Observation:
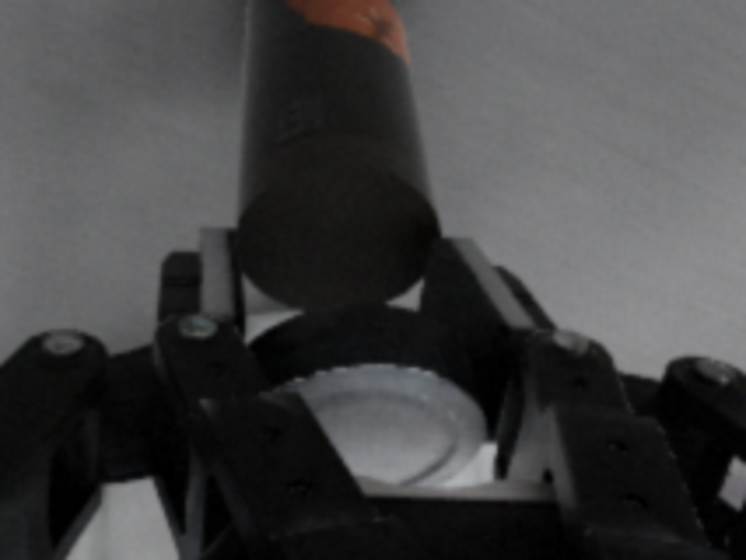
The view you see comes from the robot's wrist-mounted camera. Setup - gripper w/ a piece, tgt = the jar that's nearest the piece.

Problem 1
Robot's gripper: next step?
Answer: Tilt the piece's back end 4.2° left, pivoting on its leading end. Then push it straight on.
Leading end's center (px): (346, 381)
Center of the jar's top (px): (335, 245)
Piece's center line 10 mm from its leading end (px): (354, 432)
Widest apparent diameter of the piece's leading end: 241 px
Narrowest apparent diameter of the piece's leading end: 140 px
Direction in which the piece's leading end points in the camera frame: [-0.02, -0.73, 0.68]
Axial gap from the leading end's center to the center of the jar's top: 33.5 mm
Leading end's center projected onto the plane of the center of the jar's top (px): (338, 244)
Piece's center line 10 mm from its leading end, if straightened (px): (350, 431)
